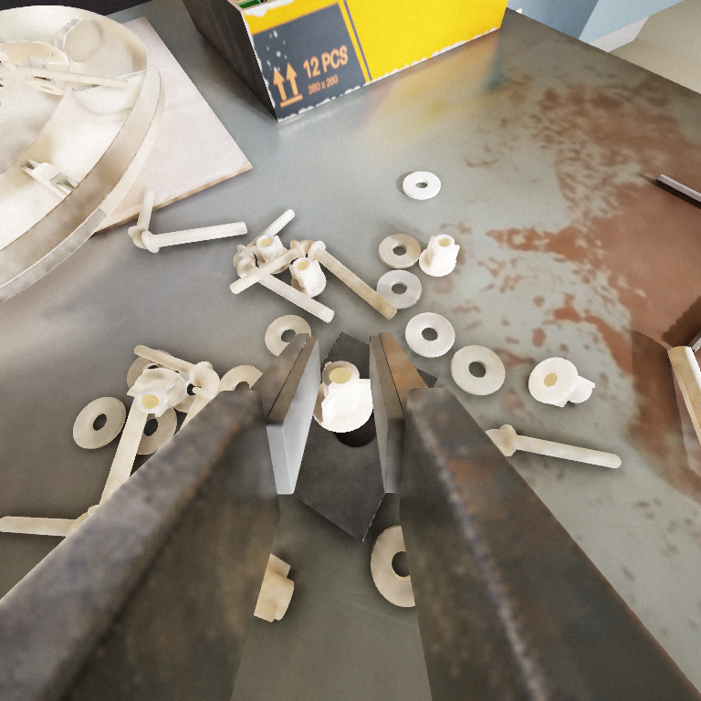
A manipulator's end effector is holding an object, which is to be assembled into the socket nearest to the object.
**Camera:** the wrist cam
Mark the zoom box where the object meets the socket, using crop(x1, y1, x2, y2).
crop(290, 340, 430, 480)
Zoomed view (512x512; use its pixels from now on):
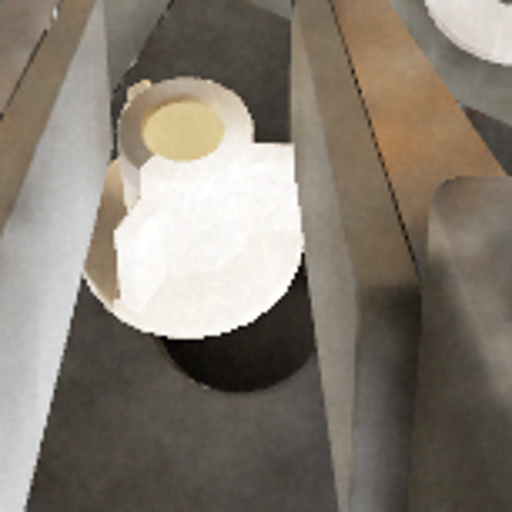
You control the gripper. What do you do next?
Tilt the object's top 3 degrees left and 22 degrees toward the bottom of the picture, pivoting on its leading end. Shift the object 3 mm right and 3 mm toward the bottom of the picture. Then push it straight in.
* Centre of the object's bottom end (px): x=190, y=234
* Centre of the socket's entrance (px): x=236, y=293
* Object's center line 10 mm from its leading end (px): x=187, y=180
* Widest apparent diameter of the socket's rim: 192 px
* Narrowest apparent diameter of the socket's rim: 187 px
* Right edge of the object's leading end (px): x=302, y=236
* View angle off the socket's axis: 7 degrees
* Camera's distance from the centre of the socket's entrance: 12.7 cm
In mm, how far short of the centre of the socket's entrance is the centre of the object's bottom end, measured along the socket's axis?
Can't tell exactly when looking along the axis: probably 18 to 32 mm. A look from the side would settle it.
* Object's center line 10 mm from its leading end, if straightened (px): x=180, y=216
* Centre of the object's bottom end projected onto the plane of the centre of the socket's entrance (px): x=210, y=267
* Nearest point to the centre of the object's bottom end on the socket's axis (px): x=222, y=265
